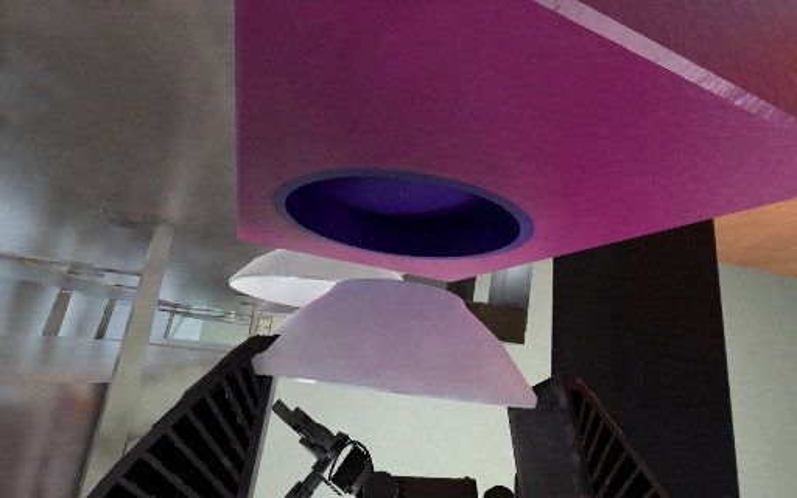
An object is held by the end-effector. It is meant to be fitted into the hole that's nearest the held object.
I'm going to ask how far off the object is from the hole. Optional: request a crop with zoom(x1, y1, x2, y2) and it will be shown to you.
zoom(170, 0, 650, 480)
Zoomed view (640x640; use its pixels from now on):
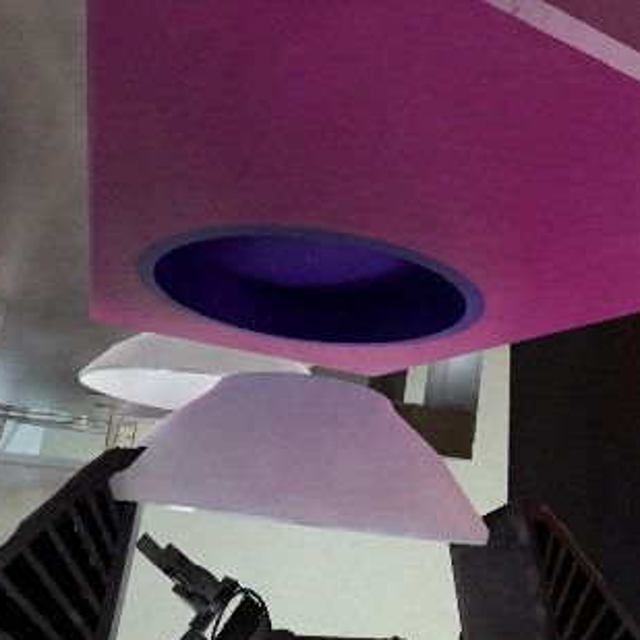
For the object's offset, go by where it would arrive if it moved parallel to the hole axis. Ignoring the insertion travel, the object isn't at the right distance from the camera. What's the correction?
Bring it closer to the camera.
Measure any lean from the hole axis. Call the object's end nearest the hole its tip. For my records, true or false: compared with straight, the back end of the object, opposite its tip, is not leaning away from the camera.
True
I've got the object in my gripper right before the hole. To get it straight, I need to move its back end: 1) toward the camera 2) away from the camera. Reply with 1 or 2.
2
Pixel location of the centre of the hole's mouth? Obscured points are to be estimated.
(308, 303)
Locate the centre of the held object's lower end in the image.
(303, 398)
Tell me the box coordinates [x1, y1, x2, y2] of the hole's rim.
[153, 235, 466, 343]
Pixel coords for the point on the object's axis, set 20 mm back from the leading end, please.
(291, 500)
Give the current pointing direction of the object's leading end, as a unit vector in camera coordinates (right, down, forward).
[0.11, -0.93, 0.35]
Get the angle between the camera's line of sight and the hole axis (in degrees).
72 deg
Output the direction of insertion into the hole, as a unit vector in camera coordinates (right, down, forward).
[0.12, -0.96, 0.26]
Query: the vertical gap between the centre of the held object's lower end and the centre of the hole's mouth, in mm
19.2 mm
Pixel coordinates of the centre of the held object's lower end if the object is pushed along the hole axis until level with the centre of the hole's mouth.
(313, 308)
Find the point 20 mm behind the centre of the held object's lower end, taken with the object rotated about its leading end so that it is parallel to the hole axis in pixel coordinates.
(291, 500)
